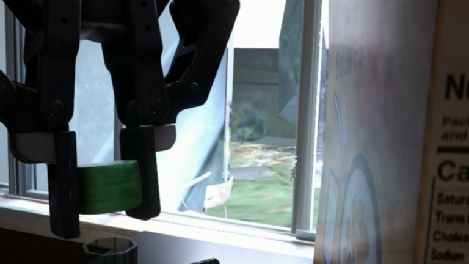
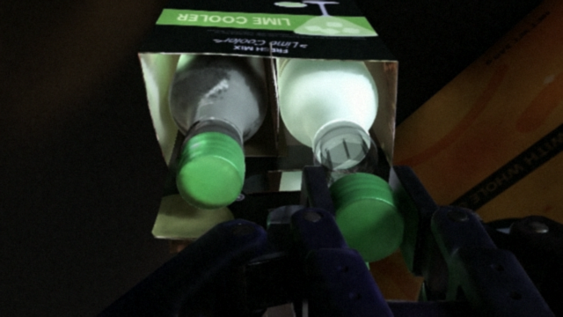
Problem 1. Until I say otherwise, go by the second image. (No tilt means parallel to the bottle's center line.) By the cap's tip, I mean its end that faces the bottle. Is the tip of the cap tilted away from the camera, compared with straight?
Yes
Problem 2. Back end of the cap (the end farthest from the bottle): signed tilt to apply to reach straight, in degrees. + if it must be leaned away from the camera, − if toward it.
8°
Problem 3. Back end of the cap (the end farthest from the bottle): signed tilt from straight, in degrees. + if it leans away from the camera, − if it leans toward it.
-8°
